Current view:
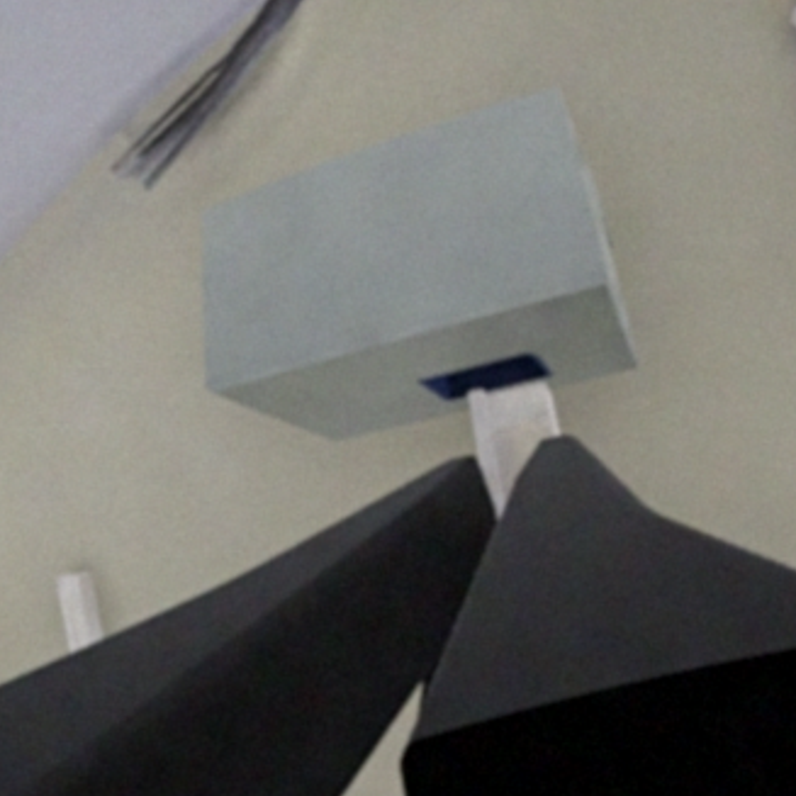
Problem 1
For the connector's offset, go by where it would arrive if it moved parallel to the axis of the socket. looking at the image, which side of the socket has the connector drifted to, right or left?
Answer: right
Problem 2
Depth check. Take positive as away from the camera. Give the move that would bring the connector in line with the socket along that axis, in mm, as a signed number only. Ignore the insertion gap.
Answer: +10.0
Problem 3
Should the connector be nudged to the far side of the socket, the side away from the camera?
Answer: Yes
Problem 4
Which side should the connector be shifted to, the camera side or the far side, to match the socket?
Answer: The far side, 10.0 mm.
